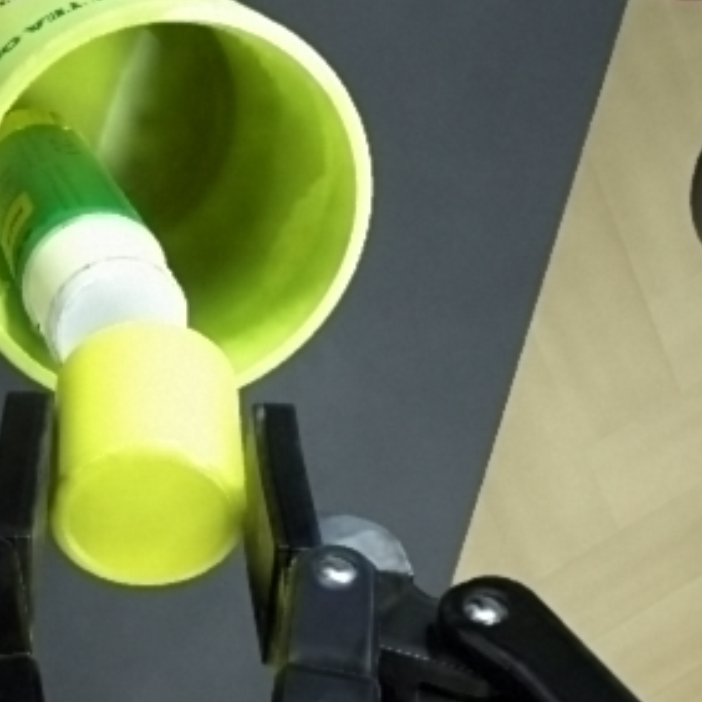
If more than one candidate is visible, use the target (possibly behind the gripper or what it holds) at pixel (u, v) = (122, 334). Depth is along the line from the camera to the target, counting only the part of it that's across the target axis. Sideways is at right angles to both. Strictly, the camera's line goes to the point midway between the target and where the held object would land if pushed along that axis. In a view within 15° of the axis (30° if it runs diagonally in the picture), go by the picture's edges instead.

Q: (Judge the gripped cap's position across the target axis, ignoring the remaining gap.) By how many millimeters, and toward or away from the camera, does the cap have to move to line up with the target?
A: 1.5 mm toward the camera.
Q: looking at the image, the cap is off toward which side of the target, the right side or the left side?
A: the left side
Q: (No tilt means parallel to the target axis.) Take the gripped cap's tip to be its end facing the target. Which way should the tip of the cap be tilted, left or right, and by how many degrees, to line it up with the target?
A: Left, 17 degrees
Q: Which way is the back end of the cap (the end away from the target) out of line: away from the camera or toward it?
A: Away from the camera
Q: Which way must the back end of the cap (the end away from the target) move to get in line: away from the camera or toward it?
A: Toward it
